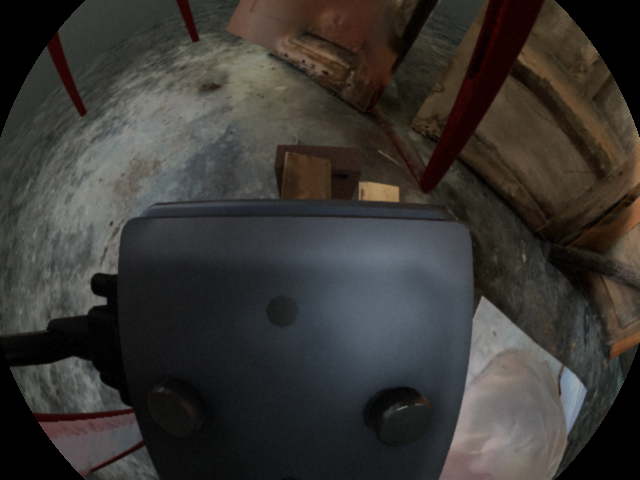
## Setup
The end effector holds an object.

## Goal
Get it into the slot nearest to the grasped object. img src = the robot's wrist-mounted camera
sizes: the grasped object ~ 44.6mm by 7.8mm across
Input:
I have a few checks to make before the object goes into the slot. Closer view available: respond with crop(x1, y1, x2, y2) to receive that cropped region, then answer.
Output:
crop(220, 70, 390, 240)
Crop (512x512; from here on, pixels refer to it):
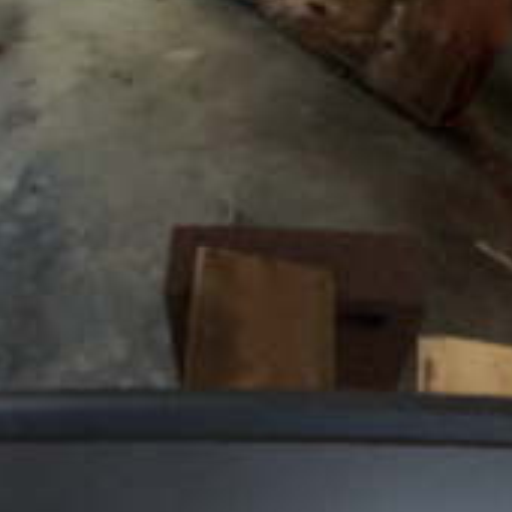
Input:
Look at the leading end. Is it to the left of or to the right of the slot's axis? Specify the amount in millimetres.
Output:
18.5 mm left
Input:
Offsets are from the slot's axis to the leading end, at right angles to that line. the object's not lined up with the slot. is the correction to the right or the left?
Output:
to the right
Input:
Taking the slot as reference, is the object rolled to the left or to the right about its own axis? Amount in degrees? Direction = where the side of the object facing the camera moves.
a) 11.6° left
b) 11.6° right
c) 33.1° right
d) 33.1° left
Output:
b
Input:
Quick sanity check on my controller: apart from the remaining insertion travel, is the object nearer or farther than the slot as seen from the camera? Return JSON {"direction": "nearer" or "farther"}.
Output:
{"direction": "nearer"}
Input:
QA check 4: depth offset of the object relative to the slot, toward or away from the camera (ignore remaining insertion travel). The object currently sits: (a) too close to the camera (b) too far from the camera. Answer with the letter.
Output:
a
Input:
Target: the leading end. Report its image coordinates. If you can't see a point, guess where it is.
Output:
(266, 263)
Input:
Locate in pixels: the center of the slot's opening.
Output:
(321, 318)
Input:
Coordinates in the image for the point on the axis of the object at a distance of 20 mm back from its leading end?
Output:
(264, 314)
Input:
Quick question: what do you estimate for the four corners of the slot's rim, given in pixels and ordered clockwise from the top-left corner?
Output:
(256, 308), (386, 314), (382, 329), (256, 323)
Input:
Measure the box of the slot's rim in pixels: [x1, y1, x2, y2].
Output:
[256, 308, 386, 329]
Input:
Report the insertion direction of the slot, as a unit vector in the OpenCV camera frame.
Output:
[0.01, -0.94, 0.35]
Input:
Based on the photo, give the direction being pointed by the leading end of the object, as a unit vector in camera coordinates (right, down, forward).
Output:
[0.01, -0.95, 0.31]
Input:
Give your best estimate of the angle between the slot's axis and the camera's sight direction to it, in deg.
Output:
53.6
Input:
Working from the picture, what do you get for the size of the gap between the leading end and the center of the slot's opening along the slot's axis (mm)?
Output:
1.6
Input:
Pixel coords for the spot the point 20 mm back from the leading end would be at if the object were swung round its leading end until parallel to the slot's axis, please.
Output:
(264, 313)
